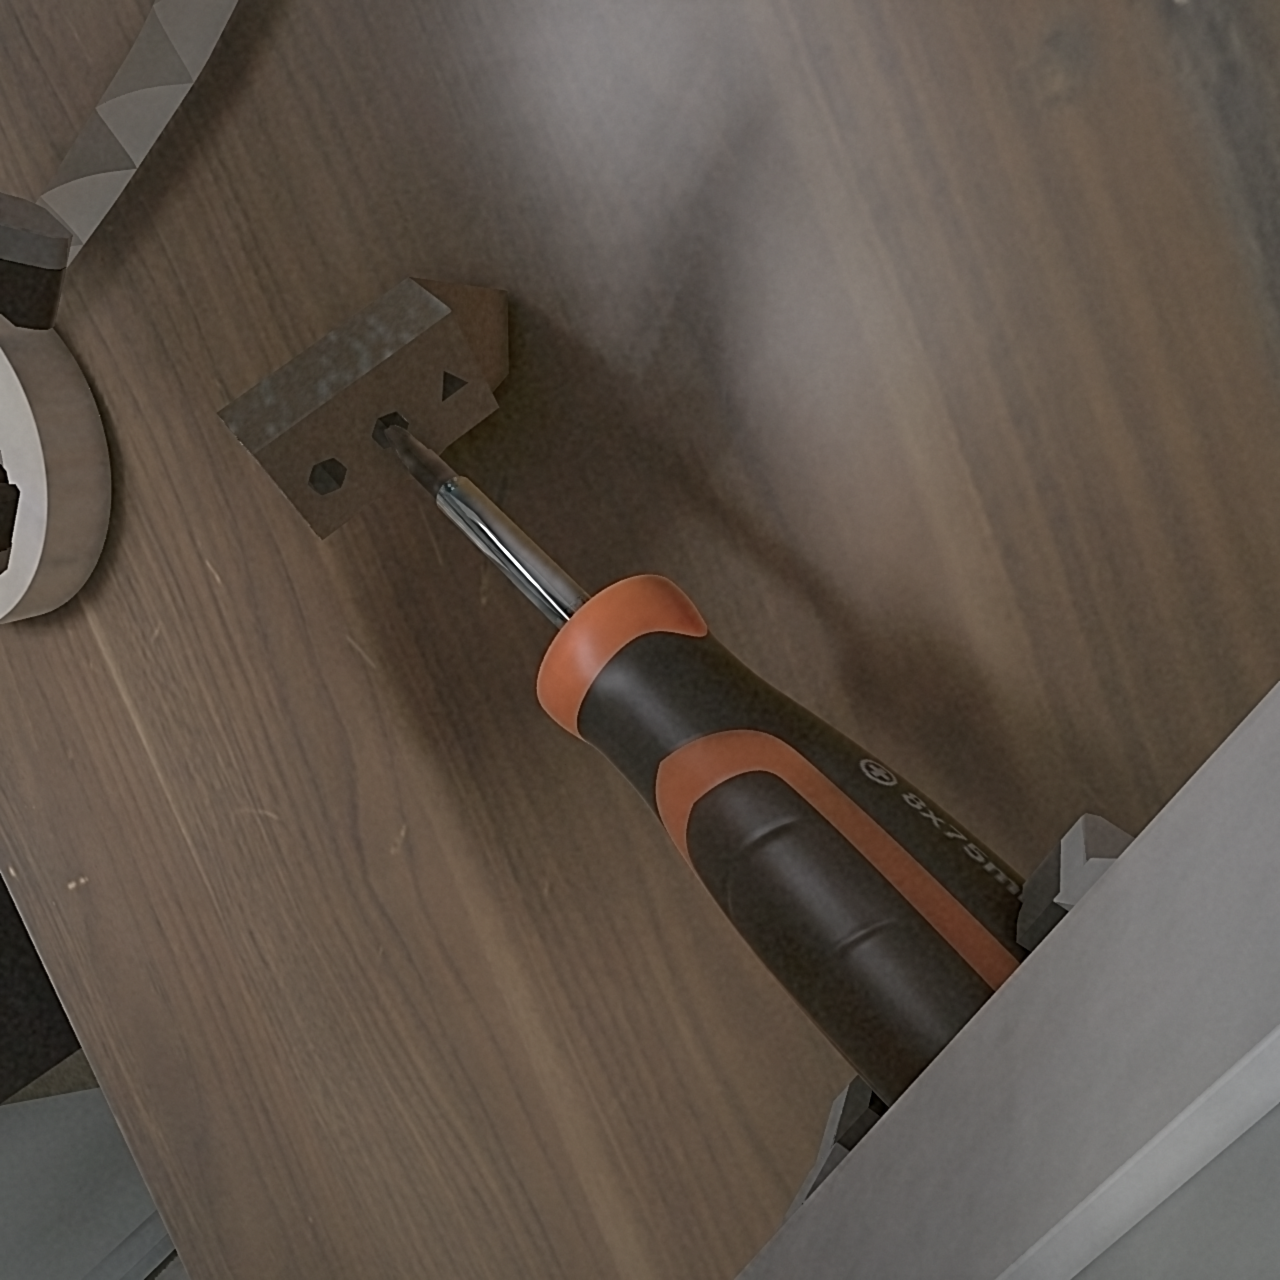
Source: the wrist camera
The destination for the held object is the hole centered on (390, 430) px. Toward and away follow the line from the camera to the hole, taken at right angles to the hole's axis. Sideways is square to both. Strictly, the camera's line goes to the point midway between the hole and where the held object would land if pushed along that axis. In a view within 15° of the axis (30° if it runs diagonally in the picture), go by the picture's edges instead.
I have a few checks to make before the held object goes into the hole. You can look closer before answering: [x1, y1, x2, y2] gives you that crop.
[260, 300, 480, 520]
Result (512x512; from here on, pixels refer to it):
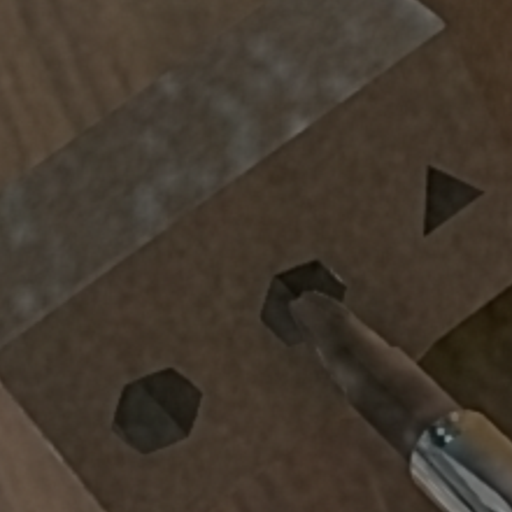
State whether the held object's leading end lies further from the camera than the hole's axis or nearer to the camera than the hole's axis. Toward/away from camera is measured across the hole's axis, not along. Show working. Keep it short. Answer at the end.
Leading end at (300, 303), hole at (303, 303)
Gap along the axis ≈ 8.1 mm
Pushed straight in, it lands at (259, 264)
Its miss has a component of 58.7 px nearer to the camera
Scale that way ≈ 8.74 px/mm
Offset = 58.7 / 8.74 = 6.7 mm
Answer: Nearer
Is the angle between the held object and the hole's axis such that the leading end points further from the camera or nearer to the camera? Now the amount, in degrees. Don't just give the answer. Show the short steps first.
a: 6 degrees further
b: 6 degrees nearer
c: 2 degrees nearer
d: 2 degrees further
If it were straight, the held object would be seen about 39° from end-on
It's seen about 45° from end-on
Its tail end leans 45 - 39 = 6° further from the camera, so its leading end points nearer to the camera
Answer: b
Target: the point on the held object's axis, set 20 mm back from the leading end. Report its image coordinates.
(421, 421)
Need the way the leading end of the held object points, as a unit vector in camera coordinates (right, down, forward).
[-0.64, -0.61, 0.46]
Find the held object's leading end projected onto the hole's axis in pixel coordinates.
(344, 342)
